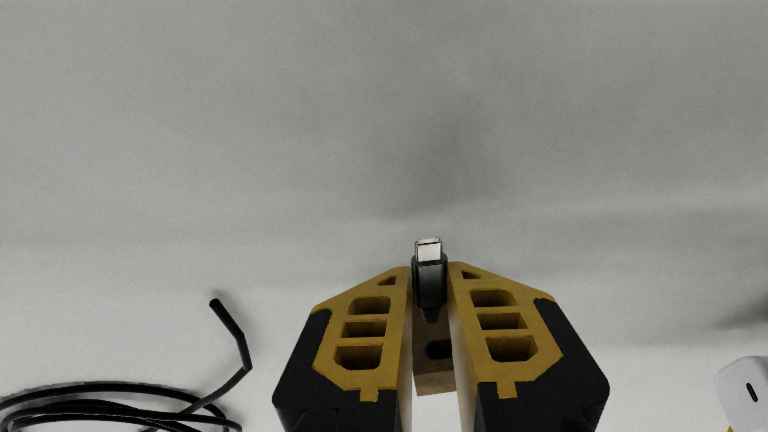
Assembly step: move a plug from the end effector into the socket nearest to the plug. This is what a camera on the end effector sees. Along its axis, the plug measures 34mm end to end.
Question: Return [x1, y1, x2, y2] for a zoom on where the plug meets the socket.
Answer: [360, 200, 560, 400]
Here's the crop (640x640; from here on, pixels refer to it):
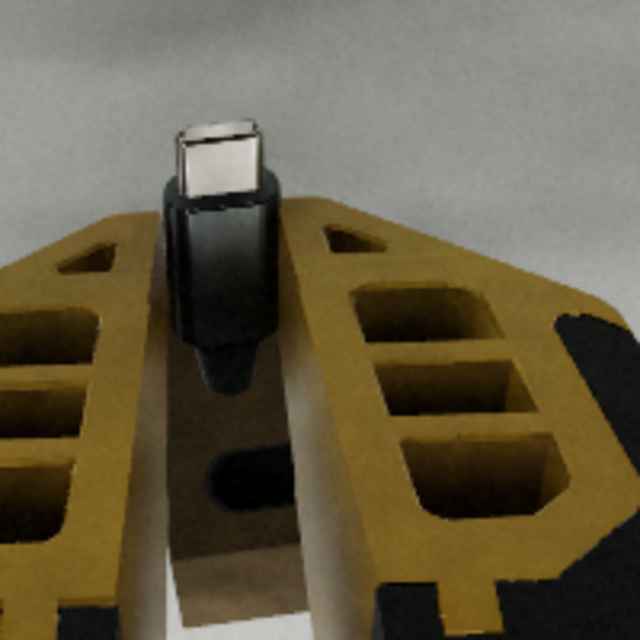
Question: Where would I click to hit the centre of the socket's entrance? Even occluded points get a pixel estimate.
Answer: (262, 477)
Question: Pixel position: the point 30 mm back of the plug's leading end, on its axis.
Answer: (220, 164)
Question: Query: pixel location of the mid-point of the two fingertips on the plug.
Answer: (223, 251)
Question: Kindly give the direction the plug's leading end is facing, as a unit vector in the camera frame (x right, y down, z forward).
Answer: [0.08, 0.80, 0.60]
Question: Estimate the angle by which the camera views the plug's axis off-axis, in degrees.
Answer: 41 degrees
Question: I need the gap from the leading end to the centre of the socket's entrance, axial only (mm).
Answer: 28 mm
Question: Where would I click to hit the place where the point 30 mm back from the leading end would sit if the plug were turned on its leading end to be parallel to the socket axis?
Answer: (215, 234)
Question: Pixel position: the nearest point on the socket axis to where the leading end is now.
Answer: (256, 373)
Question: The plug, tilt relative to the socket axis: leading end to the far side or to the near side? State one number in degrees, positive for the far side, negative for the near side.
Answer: -16
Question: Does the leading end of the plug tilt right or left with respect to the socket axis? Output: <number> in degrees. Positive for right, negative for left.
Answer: -2
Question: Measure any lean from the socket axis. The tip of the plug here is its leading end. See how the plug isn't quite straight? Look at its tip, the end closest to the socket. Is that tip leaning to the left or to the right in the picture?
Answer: Left
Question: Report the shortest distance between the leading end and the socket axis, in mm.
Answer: 3 mm
